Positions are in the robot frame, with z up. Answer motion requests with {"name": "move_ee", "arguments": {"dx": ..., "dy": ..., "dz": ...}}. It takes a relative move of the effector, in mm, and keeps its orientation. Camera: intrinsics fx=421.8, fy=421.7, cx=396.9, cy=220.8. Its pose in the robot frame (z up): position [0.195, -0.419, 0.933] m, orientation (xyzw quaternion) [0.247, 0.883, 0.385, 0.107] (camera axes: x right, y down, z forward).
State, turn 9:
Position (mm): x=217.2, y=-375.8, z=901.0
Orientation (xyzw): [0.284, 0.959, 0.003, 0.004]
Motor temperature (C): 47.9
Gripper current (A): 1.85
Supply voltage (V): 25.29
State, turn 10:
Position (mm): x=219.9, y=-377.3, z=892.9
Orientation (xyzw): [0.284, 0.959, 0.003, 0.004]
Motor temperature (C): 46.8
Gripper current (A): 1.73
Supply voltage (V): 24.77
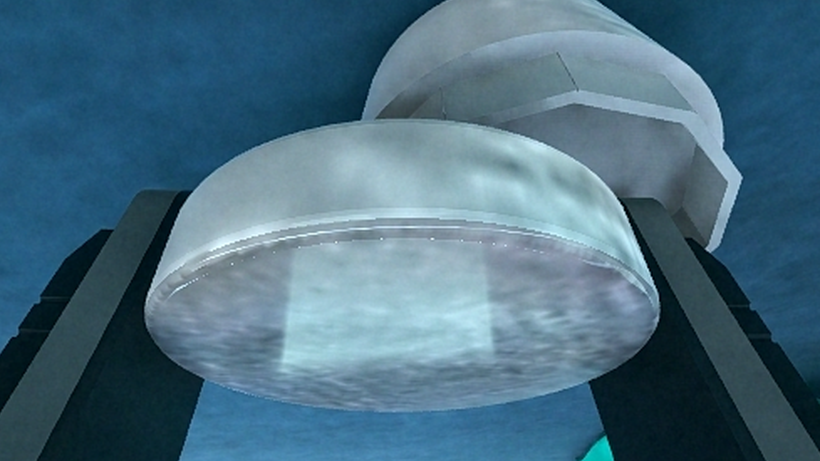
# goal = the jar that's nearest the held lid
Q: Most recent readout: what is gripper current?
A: 1.73 A
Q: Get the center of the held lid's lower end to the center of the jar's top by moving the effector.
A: {"name": "move_ee", "arguments": {"dx": -16.4, "dy": 8.7, "dz": -3.2}}
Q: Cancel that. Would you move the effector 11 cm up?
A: {"name": "move_ee", "arguments": {"dx": 0.0, "dy": 0.0, "dz": 110.0}}
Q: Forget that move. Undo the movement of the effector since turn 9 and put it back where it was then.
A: {"name": "move_ee", "arguments": {"dx": -2.7, "dy": 1.5, "dz": 8.1}}
